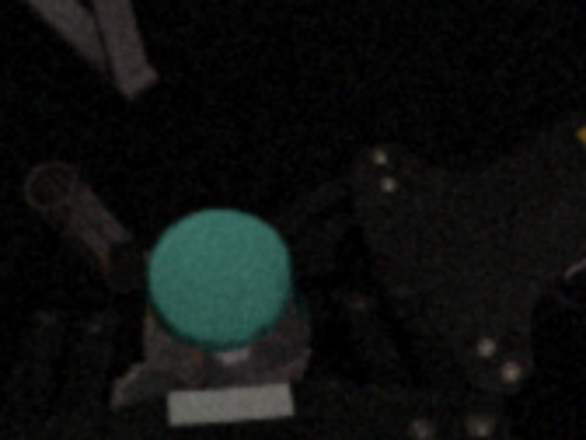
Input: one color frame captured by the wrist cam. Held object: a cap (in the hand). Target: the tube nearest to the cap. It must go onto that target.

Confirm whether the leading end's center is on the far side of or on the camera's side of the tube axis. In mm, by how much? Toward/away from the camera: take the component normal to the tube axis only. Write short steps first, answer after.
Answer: Leading end at (218, 285), tube at (259, 326)
Gap along the axis ≈ 20.9 mm
Pushed straight on, it lands at (216, 312)
Its miss has a component of 9.5 px away from the camera
Scale that way ≈ 3.47 px/mm
Offset = 9.5 / 3.47 = 2.7 mm
Answer: 2.7 mm to the far side
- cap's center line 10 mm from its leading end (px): (219, 278)
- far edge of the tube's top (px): (265, 278)
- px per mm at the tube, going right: 4.0
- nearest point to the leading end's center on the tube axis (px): (265, 301)
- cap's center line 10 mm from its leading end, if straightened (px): (219, 270)
